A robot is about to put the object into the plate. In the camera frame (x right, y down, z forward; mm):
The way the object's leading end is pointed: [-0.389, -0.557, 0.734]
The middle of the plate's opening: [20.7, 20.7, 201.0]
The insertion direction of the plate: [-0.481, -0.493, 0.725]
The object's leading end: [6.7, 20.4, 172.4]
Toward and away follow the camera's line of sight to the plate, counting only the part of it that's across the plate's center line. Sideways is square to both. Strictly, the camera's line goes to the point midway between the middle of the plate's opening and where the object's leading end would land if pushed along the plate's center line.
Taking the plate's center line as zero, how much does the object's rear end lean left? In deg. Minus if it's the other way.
6

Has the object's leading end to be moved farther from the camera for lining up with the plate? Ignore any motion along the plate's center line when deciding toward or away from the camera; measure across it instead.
Yes

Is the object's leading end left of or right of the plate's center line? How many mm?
Left, 10.6 mm
